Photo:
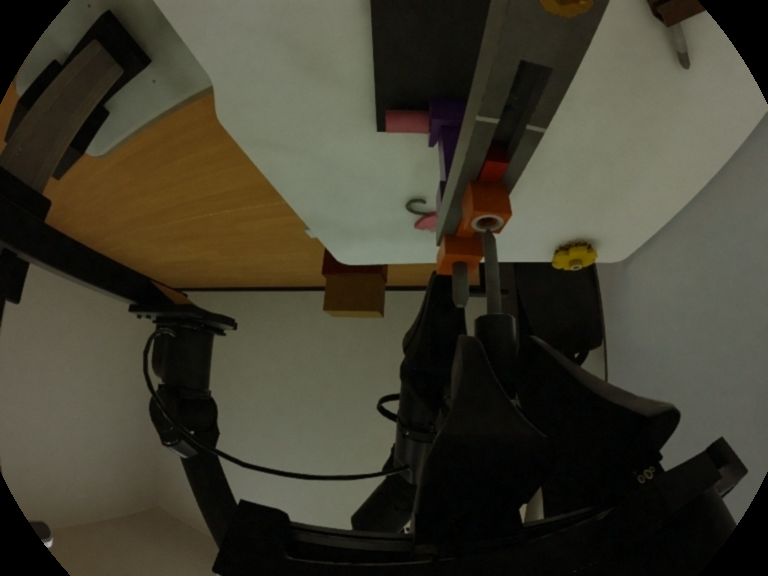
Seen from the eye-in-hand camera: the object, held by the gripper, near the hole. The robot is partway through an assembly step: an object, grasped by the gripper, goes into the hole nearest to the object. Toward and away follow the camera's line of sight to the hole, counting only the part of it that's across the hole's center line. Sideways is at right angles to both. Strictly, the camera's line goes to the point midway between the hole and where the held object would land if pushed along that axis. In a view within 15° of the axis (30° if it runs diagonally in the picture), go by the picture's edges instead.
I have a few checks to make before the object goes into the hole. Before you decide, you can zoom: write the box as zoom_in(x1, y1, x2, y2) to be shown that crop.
zoom_in(450, 210, 550, 310)
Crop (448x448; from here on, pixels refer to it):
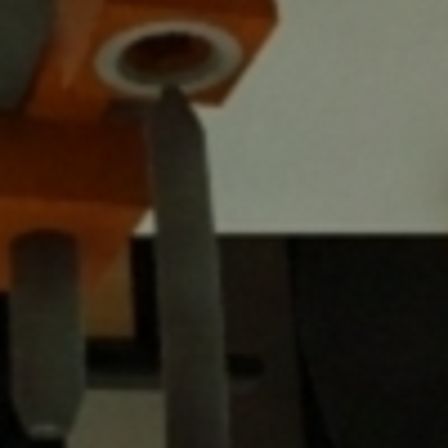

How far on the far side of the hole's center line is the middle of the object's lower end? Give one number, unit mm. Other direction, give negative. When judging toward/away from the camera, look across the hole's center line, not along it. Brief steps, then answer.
Leading end at [171, 88], hole at [168, 60]
Gap along the axis ≈ 2.1 mm
Pushed straight in, it lands at [169, 70]
Its miss has a component of 10.4 px farther from the camera
Scale that way ≈ 4.85 px/mm
Offset = 10.4 / 4.85 = 2.1 mm
So: 2.1
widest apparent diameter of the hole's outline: 99 px
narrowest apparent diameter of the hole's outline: 49 px
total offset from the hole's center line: 2.1 mm
